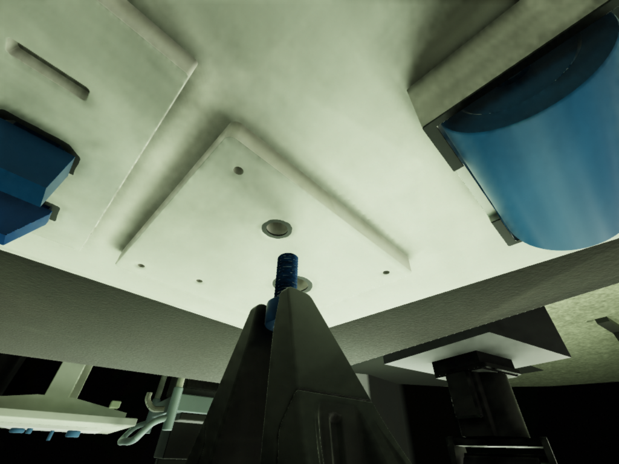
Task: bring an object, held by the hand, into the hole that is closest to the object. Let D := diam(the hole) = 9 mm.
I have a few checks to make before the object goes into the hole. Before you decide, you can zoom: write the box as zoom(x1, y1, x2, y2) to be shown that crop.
zoom(240, 180, 360, 300)
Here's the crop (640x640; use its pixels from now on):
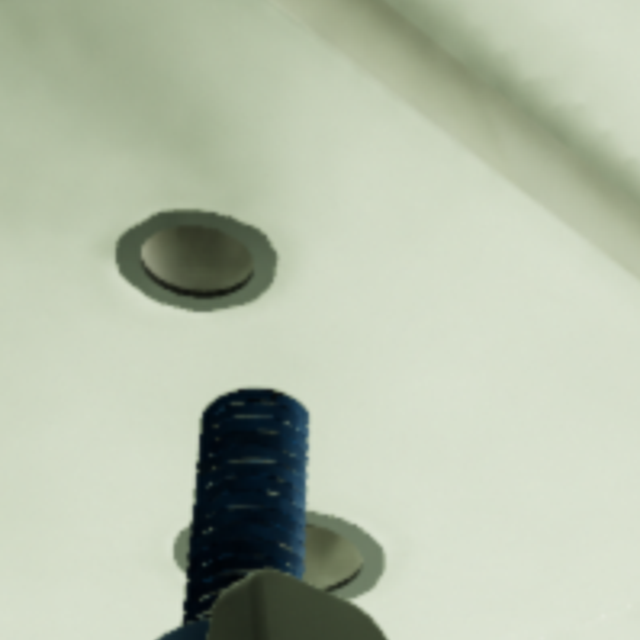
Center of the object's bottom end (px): (255, 417)
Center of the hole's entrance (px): (197, 263)
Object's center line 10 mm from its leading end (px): (248, 531)
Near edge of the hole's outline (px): (200, 225)
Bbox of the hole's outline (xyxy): [139, 225, 253, 298]
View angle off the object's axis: 54°
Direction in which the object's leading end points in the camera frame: [0.00, -0.75, 0.66]
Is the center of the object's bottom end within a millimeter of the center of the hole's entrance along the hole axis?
No
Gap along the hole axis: 13 mm
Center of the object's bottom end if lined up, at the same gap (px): (179, 398)
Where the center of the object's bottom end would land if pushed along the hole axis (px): (268, 282)
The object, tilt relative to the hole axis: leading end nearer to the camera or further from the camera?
Further
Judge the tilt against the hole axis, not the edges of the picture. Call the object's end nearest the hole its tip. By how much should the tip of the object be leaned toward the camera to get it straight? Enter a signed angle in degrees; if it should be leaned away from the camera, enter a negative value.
3°
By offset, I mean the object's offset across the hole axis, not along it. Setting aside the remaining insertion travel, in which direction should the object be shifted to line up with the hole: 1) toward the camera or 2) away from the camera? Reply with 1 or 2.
1
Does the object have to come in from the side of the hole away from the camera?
Yes
